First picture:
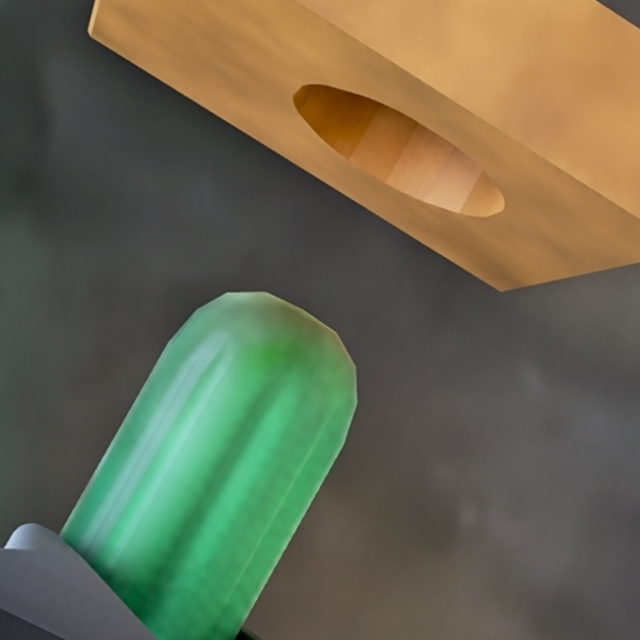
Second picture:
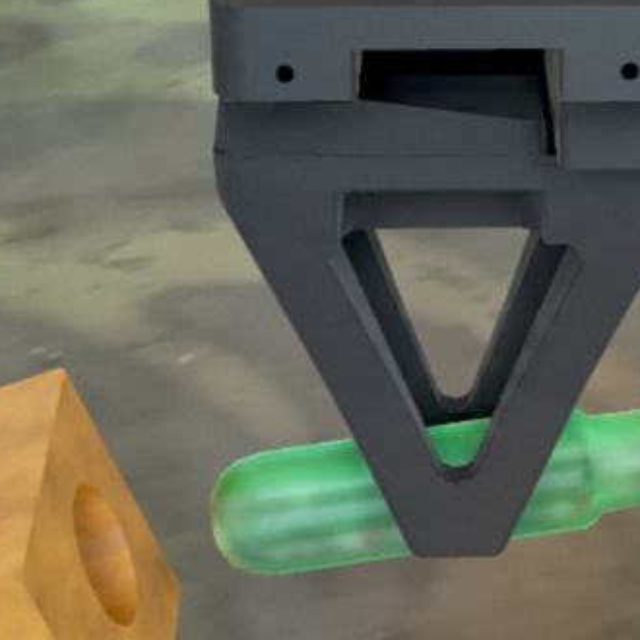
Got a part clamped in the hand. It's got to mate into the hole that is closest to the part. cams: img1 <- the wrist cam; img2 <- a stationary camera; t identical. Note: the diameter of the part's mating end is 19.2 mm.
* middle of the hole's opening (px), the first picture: (396, 152)
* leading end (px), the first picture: (302, 309)
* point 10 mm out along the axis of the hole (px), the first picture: (348, 237)
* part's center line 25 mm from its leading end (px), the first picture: (173, 536)
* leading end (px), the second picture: (212, 522)
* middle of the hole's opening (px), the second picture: (105, 554)
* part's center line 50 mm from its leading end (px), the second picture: (524, 475)
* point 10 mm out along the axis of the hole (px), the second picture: (163, 535)
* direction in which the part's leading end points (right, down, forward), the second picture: [-0.99, 0.15, -0.01]
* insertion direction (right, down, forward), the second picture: [-0.94, 0.31, 0.13]
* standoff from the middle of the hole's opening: 18 mm
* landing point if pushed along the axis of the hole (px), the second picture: (105, 557)
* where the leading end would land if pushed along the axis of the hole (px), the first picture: (392, 150)
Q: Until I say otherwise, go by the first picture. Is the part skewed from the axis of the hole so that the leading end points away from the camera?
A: no
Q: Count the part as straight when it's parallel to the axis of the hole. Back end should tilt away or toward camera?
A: toward
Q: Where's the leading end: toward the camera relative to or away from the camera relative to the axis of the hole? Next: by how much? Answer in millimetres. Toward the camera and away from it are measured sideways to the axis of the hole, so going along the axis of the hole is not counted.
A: 0 mm
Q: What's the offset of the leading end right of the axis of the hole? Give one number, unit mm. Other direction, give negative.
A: 0
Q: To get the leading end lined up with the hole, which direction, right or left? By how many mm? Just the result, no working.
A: 0 mm
